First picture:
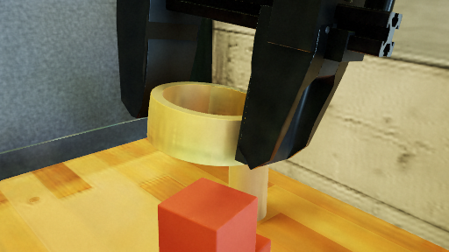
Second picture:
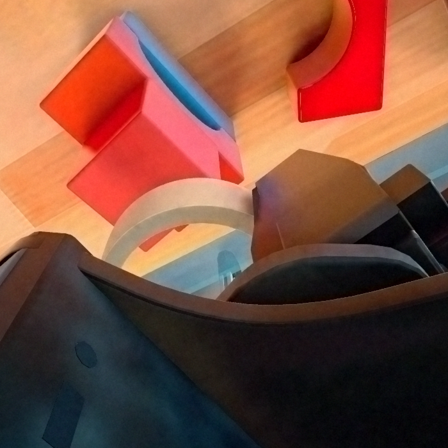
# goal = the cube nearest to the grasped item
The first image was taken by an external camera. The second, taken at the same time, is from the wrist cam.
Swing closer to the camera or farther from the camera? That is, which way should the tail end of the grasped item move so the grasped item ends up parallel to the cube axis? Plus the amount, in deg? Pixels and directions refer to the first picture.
1° closer
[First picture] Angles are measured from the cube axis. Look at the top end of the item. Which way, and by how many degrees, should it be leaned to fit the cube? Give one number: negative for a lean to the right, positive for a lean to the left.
+8°
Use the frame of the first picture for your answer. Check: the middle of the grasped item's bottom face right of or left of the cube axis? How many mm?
0.3 mm left
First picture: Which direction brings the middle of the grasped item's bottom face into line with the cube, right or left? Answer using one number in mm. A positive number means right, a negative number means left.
+0.3
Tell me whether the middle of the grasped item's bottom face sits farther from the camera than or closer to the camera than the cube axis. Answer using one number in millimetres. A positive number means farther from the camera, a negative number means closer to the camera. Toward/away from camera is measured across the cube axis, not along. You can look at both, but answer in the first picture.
-14.4
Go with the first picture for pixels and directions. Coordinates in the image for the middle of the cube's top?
(208, 199)
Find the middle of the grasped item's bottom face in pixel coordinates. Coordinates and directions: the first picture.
(207, 139)
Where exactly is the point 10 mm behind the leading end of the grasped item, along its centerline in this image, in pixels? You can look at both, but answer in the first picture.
(211, 112)
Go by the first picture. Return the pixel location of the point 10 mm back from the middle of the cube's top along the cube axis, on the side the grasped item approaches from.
(208, 177)
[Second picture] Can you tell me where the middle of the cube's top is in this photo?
(143, 188)
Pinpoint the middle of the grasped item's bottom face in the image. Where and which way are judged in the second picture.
(199, 268)
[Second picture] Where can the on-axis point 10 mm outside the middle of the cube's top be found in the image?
(140, 207)
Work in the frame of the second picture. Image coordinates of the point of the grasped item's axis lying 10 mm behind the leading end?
(200, 291)
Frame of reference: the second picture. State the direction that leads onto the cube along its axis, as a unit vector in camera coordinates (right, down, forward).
[0.00, -0.57, 0.82]
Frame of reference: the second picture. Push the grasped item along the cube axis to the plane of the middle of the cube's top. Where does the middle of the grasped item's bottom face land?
(197, 197)
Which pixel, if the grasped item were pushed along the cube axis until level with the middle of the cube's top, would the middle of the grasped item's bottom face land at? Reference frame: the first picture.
(208, 220)
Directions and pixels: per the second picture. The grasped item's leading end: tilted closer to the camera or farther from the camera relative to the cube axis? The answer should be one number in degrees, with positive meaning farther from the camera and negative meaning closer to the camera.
+8
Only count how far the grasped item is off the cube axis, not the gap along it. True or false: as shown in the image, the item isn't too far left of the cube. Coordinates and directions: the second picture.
True
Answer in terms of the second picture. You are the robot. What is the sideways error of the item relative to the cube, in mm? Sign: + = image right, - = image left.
+14.3 mm
